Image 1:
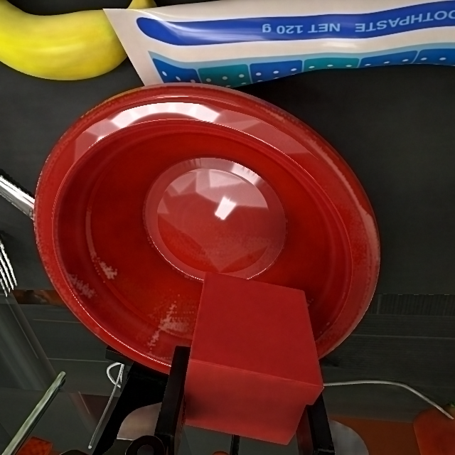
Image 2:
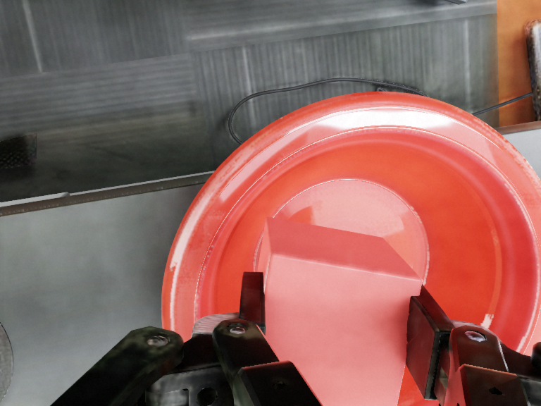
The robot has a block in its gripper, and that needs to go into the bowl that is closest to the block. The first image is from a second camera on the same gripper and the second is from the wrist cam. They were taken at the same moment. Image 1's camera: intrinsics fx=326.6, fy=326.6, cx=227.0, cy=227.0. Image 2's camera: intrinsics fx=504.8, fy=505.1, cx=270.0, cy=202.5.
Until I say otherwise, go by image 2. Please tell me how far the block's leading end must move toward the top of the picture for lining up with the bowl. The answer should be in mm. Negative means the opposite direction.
-15.7

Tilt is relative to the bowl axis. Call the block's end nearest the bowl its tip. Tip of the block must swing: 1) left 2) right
1

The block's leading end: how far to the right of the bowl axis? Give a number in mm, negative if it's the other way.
-28.2

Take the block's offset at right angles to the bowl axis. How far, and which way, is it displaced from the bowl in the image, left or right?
28.2 mm left

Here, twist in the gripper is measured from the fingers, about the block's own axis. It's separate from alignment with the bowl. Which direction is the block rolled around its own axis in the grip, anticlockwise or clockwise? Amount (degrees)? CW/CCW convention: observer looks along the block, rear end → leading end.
clockwise, 8°

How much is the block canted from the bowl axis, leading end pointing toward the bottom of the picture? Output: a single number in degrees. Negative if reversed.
+4
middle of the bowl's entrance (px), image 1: [193, 273]
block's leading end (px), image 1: [245, 313]
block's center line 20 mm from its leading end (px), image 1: [244, 347]
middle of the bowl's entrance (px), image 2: [375, 308]
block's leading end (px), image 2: [315, 283]
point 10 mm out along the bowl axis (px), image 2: [384, 318]
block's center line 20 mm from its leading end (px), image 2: [322, 301]
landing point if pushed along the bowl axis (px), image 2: [311, 276]
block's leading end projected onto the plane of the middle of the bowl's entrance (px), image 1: [247, 303]
